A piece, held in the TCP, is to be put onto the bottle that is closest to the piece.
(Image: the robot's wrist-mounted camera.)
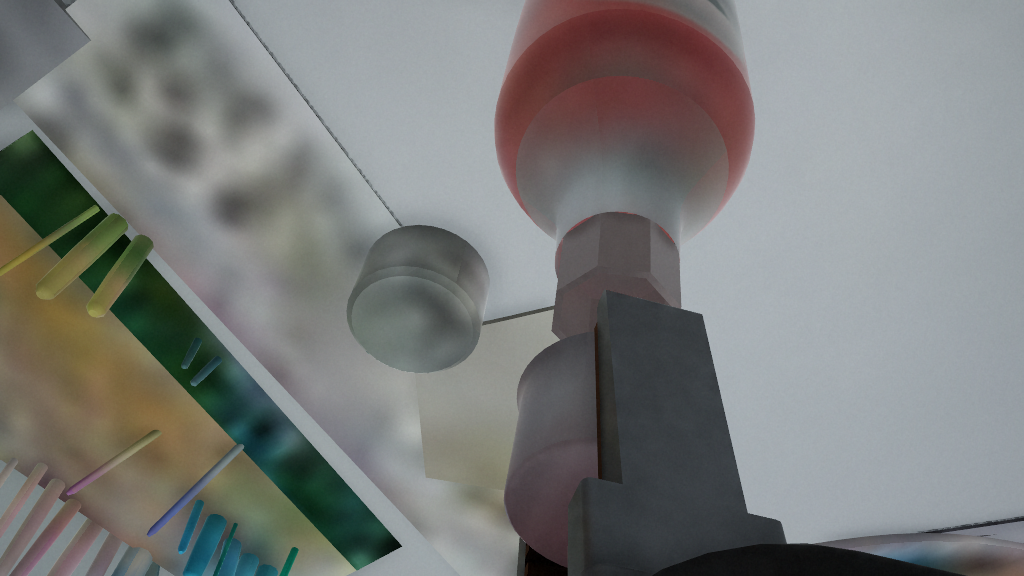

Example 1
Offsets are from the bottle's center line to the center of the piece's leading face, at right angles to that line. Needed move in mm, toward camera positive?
-1.7 mm
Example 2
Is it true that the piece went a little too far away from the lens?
No
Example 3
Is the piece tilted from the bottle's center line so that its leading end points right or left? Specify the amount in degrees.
Right, 1°
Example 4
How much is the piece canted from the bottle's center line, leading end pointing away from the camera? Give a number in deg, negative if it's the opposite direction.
0
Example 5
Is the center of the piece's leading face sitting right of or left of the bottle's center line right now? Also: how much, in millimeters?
Right, 0.5 mm
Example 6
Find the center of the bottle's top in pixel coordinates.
[614, 319]
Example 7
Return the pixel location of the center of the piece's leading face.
[613, 406]
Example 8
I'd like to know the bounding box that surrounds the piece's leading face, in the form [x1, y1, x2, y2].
[516, 331, 712, 473]
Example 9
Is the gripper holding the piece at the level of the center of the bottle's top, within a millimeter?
No
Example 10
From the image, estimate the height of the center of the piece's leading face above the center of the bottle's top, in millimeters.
25.0 mm
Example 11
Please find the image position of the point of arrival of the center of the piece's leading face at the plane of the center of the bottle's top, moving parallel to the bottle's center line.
[617, 311]
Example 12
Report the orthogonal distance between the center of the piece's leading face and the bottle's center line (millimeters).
1.8 mm
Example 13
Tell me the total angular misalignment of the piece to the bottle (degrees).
1°
